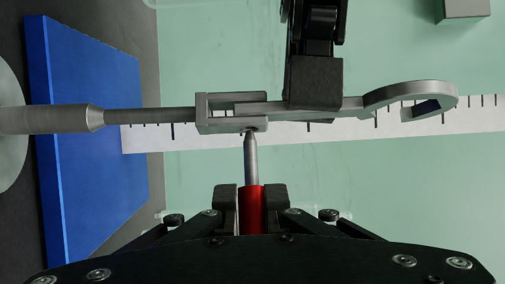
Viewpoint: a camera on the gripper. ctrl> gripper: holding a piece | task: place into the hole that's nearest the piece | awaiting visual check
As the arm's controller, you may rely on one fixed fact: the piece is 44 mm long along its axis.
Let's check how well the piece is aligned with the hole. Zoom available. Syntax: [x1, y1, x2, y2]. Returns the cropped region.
[190, 110, 290, 210]
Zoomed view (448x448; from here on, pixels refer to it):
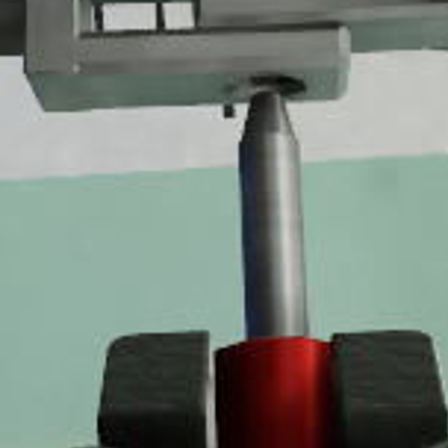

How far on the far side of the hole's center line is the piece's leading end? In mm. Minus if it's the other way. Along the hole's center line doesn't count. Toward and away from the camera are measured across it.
0

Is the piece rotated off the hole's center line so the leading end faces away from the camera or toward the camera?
Away
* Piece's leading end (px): (266, 95)
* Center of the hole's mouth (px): (264, 86)
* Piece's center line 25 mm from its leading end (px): (280, 393)
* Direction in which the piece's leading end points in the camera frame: [-0.04, -0.94, 0.35]

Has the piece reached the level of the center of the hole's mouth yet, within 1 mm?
Yes
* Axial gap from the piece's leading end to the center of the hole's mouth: 1 mm
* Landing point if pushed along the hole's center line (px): (266, 87)
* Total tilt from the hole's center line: 6°
